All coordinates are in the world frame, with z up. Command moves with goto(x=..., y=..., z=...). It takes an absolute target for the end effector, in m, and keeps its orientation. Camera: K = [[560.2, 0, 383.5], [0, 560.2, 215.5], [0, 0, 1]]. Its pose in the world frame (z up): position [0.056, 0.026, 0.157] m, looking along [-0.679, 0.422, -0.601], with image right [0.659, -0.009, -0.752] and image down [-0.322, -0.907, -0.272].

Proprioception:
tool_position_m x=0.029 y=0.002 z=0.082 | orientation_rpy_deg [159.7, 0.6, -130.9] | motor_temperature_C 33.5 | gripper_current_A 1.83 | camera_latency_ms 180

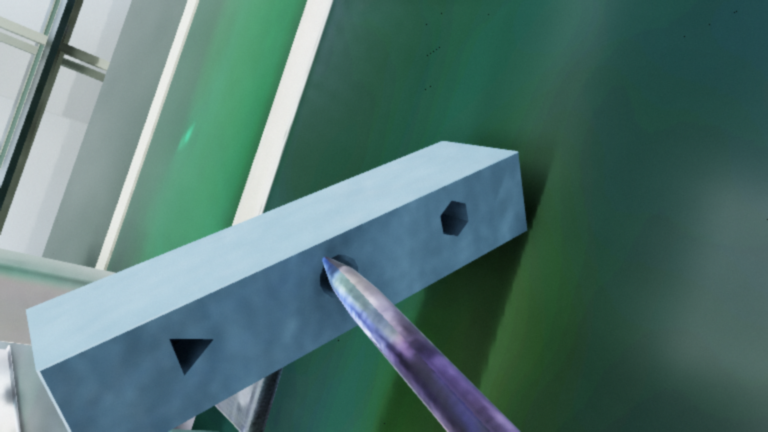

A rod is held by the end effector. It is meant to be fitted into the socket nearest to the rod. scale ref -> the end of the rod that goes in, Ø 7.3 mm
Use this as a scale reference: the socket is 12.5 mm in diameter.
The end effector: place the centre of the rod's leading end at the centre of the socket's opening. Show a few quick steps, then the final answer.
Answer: Now at x=0.029 y=0.002 z=0.082
Move by x=-0.004 y=-0.002 z=-0.008
x: 0.029 - 0.004 = 0.025
y: 0.002 - 0.002 = 0.000
z: 0.082 - 0.008 = 0.074
So: goto(x=0.025, y=0.000, z=0.074)
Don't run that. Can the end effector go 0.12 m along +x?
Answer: goto(x=0.149, y=0.002, z=0.082)
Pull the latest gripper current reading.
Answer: 1.83 A
